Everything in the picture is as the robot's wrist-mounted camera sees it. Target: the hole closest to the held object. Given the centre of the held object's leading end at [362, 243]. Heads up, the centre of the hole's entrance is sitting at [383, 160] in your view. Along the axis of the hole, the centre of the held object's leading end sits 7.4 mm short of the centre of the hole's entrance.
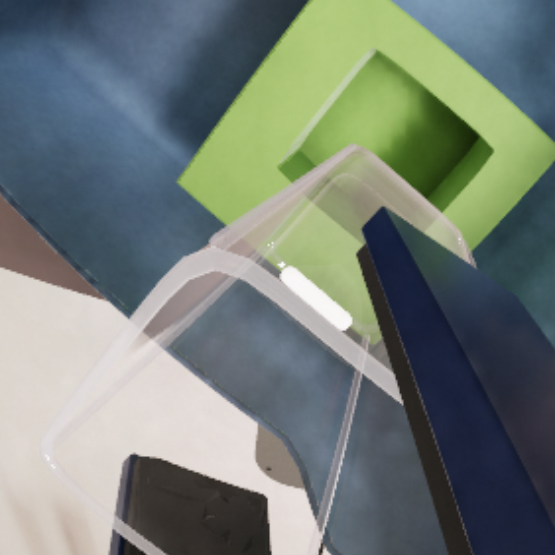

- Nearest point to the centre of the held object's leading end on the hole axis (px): [381, 165]
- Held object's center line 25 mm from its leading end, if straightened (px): [350, 282]

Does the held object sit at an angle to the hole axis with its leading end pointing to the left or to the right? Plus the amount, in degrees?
0.9° right

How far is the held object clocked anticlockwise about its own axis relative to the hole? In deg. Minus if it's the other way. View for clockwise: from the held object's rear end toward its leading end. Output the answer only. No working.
-0.8

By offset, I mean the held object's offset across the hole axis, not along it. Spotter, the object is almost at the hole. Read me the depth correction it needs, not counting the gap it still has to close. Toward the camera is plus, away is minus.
+21.7 mm
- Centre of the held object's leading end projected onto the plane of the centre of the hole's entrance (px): [365, 234]
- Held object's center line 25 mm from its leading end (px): [349, 280]

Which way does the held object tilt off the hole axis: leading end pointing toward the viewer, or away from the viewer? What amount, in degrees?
0.9° away
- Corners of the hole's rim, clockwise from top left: [371, 43], [498, 150], [390, 267], [272, 168]

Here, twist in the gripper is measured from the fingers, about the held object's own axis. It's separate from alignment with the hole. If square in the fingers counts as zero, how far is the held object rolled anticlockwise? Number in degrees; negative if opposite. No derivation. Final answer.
-0.1
